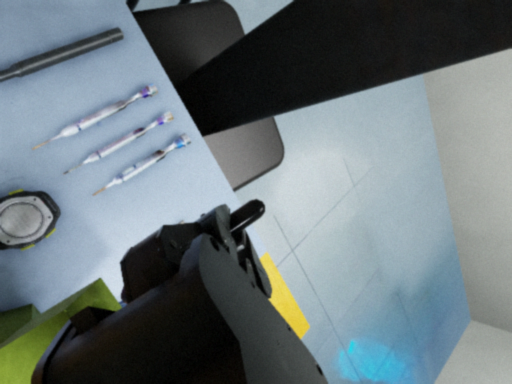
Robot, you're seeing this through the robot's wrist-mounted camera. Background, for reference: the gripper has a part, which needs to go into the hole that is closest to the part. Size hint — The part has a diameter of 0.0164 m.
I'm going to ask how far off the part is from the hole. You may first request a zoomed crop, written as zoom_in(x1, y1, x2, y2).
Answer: zoom_in(60, 260, 160, 360)
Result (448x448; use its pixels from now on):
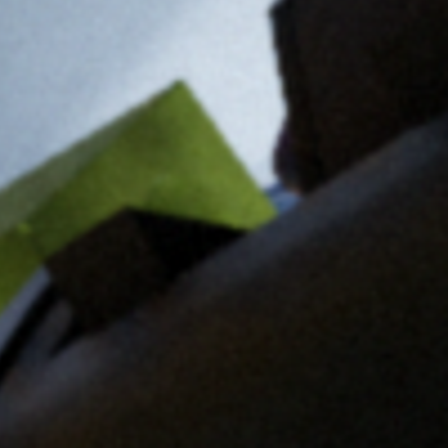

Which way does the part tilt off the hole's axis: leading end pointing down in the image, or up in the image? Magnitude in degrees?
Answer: 3 degrees down

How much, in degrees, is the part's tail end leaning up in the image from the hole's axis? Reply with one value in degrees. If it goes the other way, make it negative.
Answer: 3

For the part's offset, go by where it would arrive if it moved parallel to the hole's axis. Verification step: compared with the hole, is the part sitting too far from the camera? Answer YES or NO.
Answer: NO

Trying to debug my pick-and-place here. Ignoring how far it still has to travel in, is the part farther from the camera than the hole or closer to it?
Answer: Closer

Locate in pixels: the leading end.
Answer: (291, 171)

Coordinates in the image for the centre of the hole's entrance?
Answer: (198, 245)

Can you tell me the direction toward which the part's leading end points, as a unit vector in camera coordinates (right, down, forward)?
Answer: [-0.82, 0.57, 0.03]

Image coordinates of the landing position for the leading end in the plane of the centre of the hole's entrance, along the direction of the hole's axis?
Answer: (180, 239)
